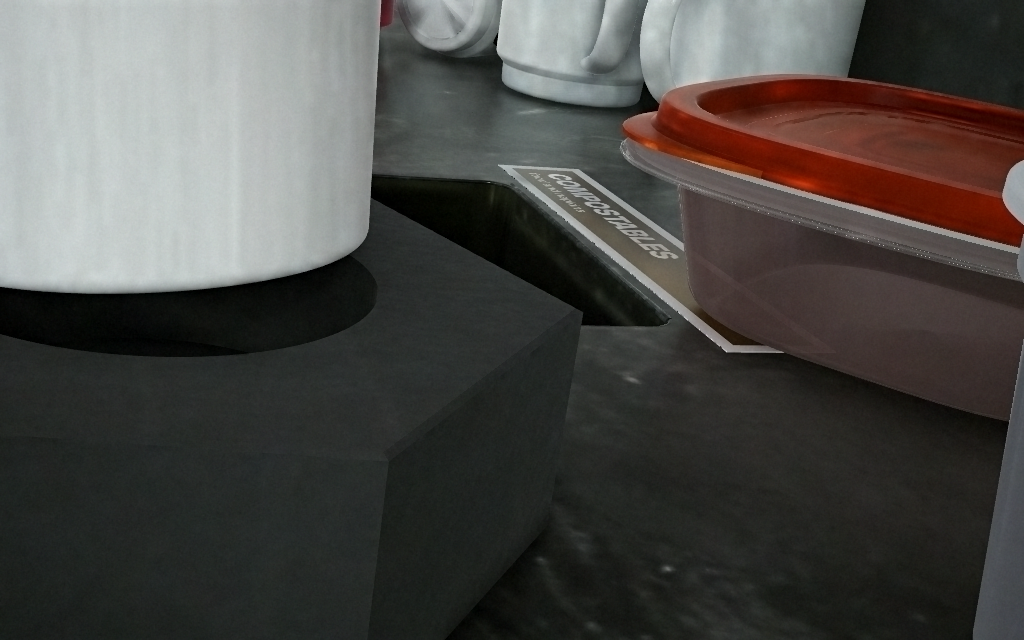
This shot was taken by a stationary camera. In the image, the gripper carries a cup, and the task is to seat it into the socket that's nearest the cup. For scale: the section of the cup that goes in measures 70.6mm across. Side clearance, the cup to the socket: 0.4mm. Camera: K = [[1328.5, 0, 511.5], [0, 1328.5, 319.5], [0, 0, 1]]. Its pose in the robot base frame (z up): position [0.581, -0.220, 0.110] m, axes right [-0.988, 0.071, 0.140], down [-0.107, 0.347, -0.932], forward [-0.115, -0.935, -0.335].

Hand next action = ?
Tilt the cup's rear end 6° right and 5° closer to the camera, pivoting on its lower end. Then slide it straight in.
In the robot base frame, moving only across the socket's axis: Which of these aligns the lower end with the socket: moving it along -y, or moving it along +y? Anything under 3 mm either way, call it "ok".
ok
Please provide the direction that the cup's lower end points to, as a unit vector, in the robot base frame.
[-0.12, 0.08, -0.99]
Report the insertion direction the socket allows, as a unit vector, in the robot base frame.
[0.00, 0.00, -1.00]
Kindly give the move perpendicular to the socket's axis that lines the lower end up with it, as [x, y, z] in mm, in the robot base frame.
[-0.2, -0.5, 0.0]
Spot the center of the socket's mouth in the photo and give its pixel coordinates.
(152, 269)
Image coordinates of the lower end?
(152, 242)
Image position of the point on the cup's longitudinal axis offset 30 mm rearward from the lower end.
(141, 48)
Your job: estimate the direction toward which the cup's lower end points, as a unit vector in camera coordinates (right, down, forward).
[-0.02, 0.96, 0.27]
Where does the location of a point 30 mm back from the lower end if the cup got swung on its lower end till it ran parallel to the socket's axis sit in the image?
(162, 51)
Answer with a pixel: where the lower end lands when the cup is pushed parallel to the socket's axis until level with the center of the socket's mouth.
(151, 270)
